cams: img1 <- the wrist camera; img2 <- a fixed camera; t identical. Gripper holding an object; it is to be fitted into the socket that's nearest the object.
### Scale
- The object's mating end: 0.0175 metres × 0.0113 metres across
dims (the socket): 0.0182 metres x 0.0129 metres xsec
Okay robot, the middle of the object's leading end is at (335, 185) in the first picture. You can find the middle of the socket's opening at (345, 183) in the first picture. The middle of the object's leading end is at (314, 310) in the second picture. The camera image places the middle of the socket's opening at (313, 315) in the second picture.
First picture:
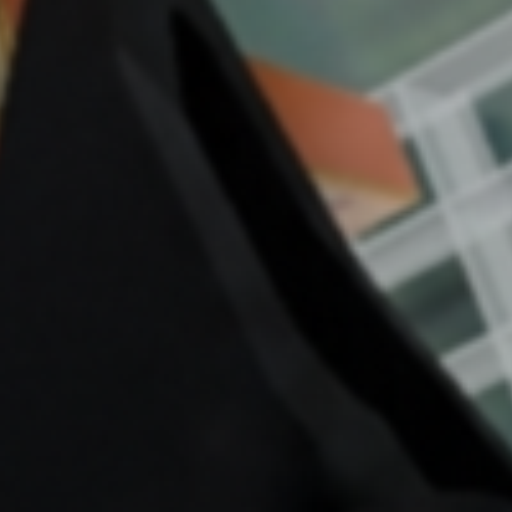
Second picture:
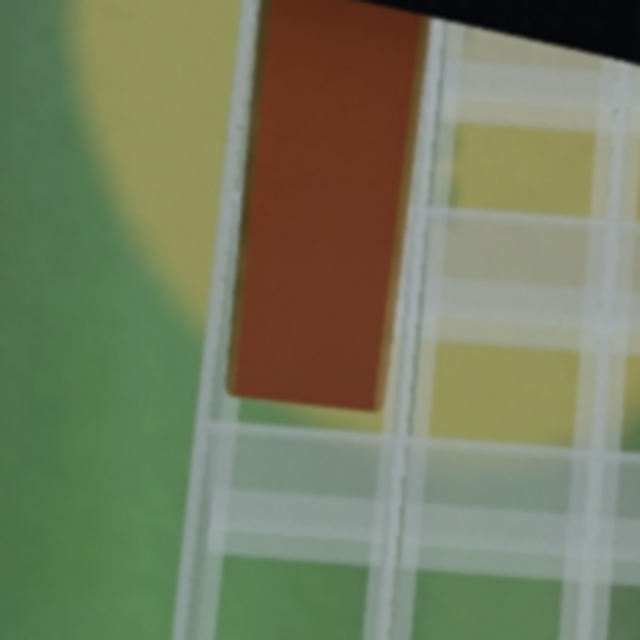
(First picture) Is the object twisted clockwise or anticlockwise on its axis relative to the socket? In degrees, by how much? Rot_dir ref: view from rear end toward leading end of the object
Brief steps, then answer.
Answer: Across its leading end, its midline runs from (317, 136) to (354, 236)
Matched to the socket, that would run from (316, 137) to (355, 235)
So it's rolled about 2° clockwise
Answer: 2° clockwise

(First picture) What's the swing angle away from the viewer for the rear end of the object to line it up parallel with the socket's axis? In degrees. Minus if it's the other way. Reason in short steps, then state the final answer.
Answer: If it were straight, the object would be seen about 28° from end-on
It's seen about 23° from end-on
Its rear end leans 28 - 23 = 5° toward the viewer, so its leading end points away from the viewer
Answer: 5
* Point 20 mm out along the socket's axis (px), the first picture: (254, 164)
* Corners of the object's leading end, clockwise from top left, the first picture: (250, 171), (385, 101), (424, 200), (284, 271)
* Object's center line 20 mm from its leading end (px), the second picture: (333, 136)
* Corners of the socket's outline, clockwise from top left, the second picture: (232, 202), (412, 214), (397, 430), (213, 418)
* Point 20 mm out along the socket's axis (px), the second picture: (316, 159)
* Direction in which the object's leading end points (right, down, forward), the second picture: [-0.07, 0.62, 0.79]
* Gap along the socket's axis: 1.5 mm
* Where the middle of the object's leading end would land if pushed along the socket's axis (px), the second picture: (314, 321)
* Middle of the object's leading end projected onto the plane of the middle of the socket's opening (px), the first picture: (341, 187)
